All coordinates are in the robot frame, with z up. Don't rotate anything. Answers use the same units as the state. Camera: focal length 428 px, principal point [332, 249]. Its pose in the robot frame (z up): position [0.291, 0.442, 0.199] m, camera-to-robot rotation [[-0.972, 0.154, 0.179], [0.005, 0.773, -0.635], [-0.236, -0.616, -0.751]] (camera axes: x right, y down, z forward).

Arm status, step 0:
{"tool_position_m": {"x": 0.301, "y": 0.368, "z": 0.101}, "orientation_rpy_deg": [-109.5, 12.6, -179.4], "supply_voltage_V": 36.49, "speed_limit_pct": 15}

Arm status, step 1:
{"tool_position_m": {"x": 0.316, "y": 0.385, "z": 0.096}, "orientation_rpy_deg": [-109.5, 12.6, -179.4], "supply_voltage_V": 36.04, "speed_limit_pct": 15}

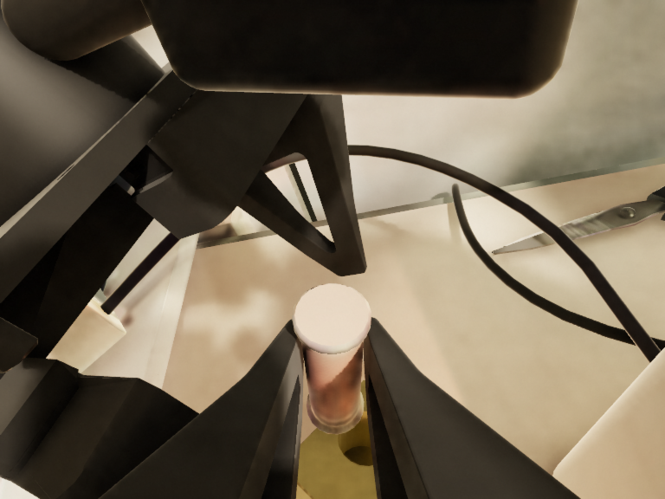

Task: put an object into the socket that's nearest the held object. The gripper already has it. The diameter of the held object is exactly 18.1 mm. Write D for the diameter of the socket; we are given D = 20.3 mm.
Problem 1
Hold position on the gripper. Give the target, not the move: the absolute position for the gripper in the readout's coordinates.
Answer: {"x": 0.316, "y": 0.385, "z": 0.096}
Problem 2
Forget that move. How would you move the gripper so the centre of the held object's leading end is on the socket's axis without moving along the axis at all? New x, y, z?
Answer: {"x": 0.305, "y": 0.382, "z": 0.093}
